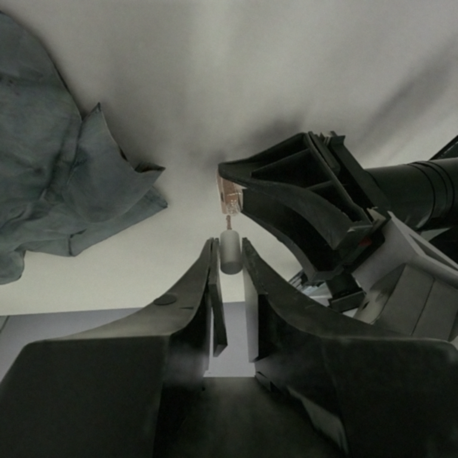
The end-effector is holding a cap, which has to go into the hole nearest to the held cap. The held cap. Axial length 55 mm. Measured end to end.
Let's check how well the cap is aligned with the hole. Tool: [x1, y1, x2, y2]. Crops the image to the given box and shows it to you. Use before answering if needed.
[180, 180, 280, 280]
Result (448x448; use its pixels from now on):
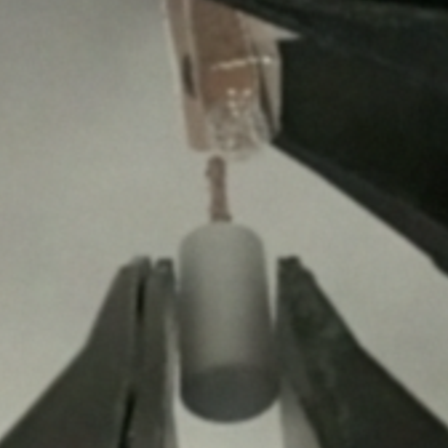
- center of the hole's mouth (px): [241, 148]
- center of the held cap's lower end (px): [215, 161]
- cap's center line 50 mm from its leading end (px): [227, 374]
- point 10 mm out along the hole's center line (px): [249, 188]
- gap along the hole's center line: 0.25 cm
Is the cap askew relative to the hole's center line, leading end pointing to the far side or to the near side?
far side
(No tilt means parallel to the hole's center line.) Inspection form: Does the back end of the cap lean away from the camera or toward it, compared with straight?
The back end leans 10.5° toward the camera.
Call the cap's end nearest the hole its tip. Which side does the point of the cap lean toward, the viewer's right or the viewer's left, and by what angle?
The viewer's right, 4.3°
